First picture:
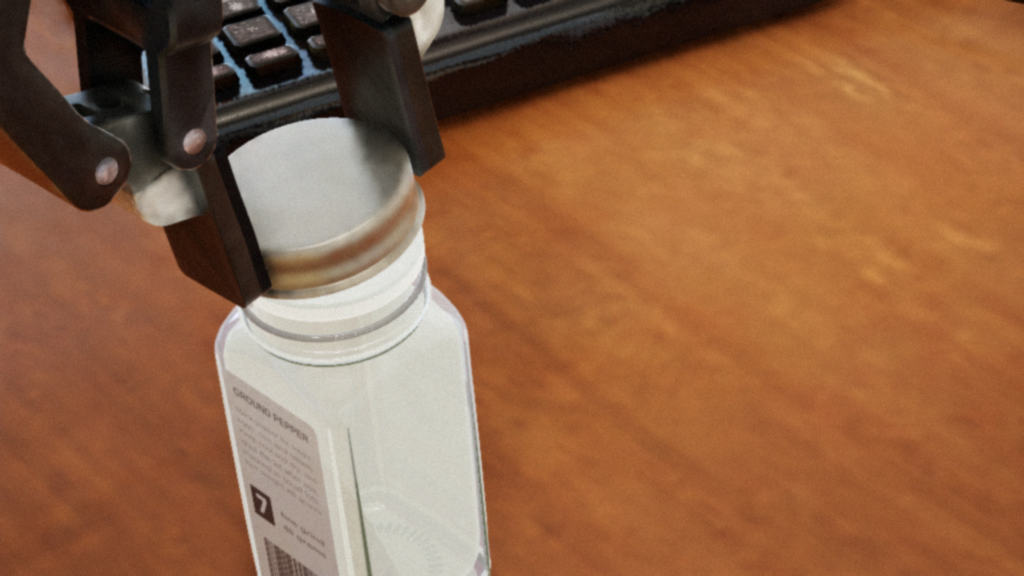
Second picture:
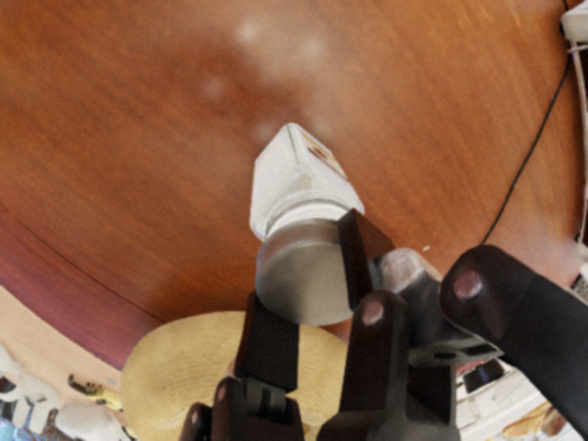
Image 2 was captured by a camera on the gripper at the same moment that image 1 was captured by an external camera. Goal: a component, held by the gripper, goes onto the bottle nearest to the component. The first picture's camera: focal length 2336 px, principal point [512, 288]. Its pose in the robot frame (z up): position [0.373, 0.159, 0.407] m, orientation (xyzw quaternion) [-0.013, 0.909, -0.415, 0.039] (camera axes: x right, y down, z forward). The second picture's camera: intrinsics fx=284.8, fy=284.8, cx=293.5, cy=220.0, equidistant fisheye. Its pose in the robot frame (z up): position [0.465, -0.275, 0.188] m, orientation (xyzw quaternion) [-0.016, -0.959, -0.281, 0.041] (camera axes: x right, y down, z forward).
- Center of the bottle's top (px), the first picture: [326, 240]
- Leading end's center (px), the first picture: [317, 227]
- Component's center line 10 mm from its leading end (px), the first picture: [306, 189]
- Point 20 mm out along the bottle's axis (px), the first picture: [315, 163]
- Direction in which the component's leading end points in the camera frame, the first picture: [0.18, 0.74, 0.65]
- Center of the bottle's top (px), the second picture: [316, 255]
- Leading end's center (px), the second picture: [316, 267]
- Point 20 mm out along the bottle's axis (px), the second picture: [325, 293]
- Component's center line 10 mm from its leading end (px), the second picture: [317, 286]
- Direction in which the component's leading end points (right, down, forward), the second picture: [0.03, -0.55, 0.84]
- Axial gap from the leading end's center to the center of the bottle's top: 5 mm
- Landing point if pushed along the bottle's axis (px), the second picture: [314, 258]
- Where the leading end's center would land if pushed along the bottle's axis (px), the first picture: [320, 246]
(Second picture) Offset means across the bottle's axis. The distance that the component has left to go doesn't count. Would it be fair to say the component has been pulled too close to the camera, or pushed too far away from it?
pushed
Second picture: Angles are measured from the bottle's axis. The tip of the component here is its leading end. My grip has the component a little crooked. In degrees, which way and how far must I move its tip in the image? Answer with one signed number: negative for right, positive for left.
7°
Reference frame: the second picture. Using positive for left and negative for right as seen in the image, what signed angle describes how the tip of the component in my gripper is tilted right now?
-7°
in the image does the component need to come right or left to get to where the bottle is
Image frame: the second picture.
right
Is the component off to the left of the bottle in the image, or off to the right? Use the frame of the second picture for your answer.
It's off to the left.
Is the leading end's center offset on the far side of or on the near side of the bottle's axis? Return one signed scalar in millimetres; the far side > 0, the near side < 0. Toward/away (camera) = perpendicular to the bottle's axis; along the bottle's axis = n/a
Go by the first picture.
-2
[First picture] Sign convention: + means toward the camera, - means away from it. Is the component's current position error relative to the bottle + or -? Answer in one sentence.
The error is +.
